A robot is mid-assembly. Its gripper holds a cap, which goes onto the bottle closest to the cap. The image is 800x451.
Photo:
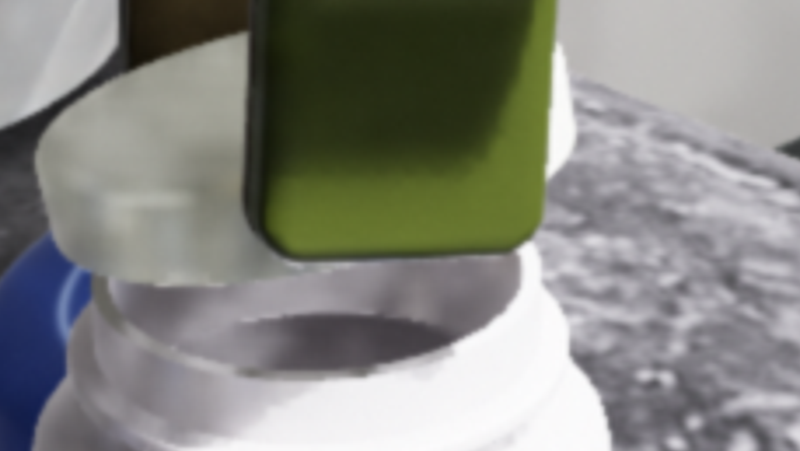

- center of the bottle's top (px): (316, 269)
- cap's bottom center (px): (314, 179)
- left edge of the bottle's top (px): (88, 275)
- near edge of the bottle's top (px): (319, 382)
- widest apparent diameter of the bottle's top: 453 px
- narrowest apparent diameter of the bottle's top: 206 px
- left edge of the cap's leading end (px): (54, 228)
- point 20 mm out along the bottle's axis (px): (310, 43)
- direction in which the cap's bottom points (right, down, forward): [0.19, 0.96, 0.20]
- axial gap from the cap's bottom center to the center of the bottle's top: 8 mm
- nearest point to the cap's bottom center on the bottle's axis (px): (314, 182)
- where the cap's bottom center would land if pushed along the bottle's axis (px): (316, 266)
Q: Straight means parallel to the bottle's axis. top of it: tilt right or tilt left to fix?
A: right
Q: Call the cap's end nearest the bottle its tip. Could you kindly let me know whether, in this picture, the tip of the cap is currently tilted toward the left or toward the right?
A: The tip is tilted toward the right.
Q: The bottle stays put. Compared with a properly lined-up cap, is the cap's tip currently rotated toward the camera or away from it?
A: The tip is rotated 6° toward the camera.
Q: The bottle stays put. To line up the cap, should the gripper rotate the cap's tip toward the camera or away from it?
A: Rotate the tip 6° away from the camera.
